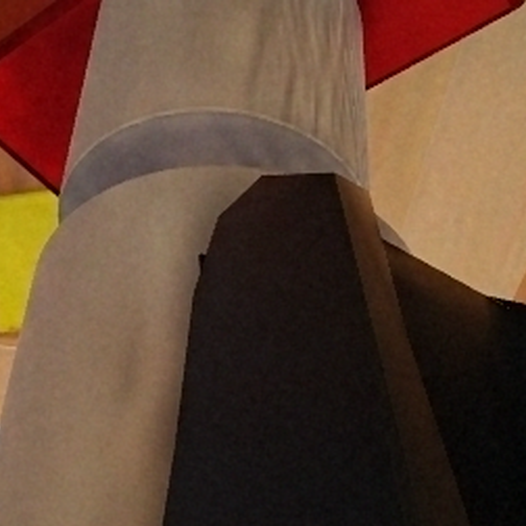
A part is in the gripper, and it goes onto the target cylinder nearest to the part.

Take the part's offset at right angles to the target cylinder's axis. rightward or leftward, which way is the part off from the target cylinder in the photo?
rightward
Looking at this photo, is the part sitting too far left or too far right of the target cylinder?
It's sitting too far right.
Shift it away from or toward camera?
Away
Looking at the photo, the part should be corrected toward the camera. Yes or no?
No
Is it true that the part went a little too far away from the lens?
No
